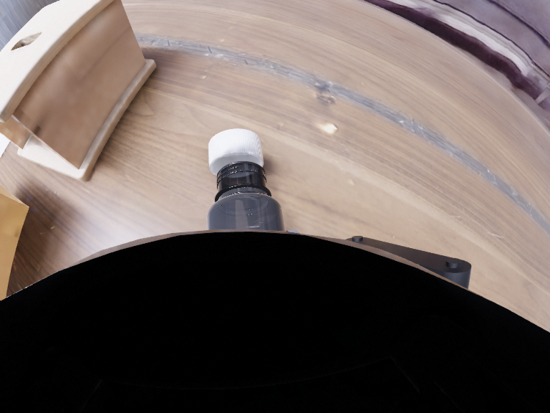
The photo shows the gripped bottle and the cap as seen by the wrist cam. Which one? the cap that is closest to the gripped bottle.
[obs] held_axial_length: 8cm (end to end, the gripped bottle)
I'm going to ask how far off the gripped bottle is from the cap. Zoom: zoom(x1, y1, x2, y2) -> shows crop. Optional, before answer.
zoom(190, 120, 330, 260)
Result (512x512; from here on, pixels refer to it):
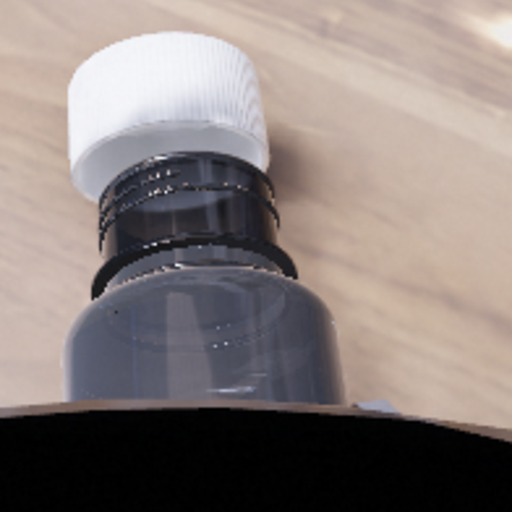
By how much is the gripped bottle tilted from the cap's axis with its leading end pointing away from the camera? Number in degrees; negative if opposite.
8
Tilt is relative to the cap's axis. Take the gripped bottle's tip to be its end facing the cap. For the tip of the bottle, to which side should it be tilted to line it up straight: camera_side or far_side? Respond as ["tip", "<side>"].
["tip", "camera_side"]
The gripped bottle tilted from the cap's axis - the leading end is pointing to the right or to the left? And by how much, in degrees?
Right, 1°
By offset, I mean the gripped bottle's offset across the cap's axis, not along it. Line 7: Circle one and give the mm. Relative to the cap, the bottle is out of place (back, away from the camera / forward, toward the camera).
Back, away from the camera, 2 mm
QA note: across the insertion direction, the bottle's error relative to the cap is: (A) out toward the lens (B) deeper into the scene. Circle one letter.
B
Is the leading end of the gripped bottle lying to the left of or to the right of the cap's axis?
Right
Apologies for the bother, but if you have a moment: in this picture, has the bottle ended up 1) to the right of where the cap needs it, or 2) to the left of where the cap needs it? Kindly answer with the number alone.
1
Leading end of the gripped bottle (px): (186, 201)
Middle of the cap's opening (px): (170, 170)
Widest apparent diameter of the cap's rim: 182 px
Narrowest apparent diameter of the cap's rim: 84 px
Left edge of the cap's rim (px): (79, 180)
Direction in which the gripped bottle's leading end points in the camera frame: [-0.14, -0.89, 0.43]
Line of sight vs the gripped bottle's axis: 56°
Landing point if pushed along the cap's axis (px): (184, 174)
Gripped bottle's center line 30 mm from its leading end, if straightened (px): (204, 358)
